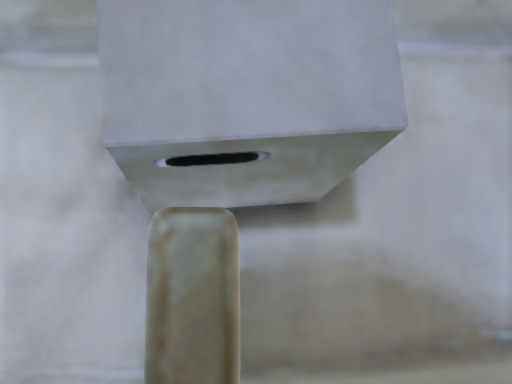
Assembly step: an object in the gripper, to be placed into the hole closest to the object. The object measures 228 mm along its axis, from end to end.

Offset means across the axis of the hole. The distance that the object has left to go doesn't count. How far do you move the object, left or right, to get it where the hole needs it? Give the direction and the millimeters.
3.7 mm right

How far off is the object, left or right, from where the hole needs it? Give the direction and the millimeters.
3.7 mm left

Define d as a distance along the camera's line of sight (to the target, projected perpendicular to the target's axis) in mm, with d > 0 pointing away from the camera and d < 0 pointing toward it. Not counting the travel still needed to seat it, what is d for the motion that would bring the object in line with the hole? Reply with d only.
10.3

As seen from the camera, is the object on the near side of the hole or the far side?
near

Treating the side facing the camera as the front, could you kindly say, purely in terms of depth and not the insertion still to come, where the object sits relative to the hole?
In front of it

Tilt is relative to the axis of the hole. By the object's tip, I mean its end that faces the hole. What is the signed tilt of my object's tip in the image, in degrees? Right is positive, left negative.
4.6°
